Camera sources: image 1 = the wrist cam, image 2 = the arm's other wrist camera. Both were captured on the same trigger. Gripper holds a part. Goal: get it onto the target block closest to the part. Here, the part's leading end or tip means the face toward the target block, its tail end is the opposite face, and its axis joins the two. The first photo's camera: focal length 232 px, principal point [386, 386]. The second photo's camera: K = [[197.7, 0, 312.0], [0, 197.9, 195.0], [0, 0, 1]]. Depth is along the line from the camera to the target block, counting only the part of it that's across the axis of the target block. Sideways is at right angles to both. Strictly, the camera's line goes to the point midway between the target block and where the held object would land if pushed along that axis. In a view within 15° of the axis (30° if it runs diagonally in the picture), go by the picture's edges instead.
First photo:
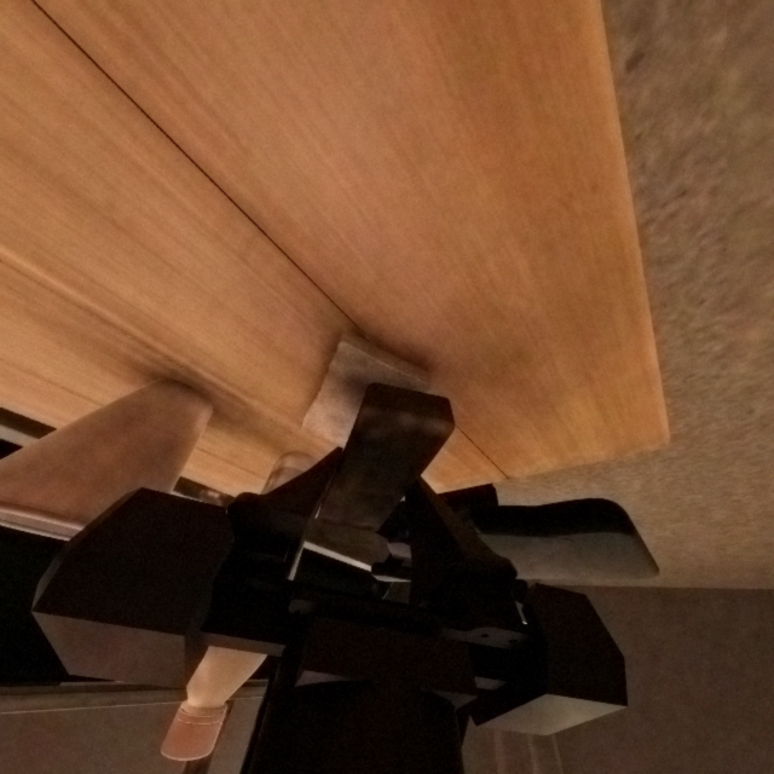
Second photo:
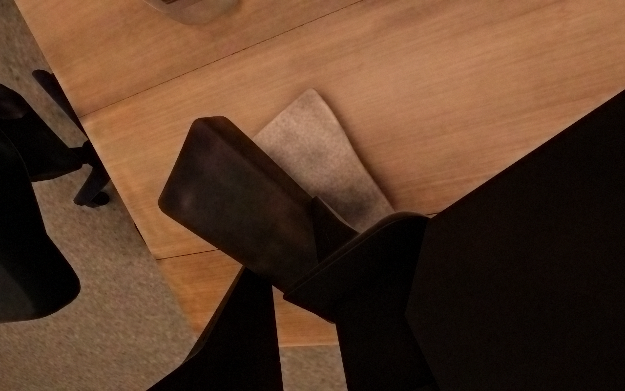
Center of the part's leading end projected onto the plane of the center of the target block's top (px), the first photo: [382, 420]
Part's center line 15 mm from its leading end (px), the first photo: [374, 470]
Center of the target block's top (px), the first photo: [355, 412]
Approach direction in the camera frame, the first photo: [0.11, -0.69, 0.72]
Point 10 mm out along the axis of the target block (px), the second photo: [318, 189]
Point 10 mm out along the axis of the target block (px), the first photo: [353, 421]
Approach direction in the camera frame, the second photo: [0.14, -0.31, 0.94]
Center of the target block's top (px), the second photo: [319, 185]
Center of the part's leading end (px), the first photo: [376, 453]

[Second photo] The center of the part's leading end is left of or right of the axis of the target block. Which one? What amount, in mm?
7 mm left

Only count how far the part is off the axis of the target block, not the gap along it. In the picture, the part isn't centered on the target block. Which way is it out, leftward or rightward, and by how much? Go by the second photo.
Leftward, 7 mm
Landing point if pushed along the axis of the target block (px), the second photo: [298, 205]
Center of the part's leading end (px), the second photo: [288, 223]

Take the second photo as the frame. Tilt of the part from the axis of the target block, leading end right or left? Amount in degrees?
11 degrees left

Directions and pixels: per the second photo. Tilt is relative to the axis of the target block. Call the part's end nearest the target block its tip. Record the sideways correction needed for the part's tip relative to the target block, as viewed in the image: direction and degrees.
Right, 11°

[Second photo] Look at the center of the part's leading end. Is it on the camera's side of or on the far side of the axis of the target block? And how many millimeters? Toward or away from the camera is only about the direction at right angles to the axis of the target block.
22 mm to the far side

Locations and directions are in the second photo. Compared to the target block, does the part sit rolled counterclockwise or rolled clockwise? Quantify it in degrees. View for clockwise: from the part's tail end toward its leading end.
8 degrees counterclockwise

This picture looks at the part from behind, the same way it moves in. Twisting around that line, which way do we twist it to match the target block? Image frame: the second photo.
Clockwise.

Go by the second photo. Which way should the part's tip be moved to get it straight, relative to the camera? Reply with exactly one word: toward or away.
away

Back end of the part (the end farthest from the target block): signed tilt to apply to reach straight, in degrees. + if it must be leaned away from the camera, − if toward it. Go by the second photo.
-3°
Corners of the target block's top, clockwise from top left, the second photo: [237, 148], [313, 84], [402, 222], [324, 262]
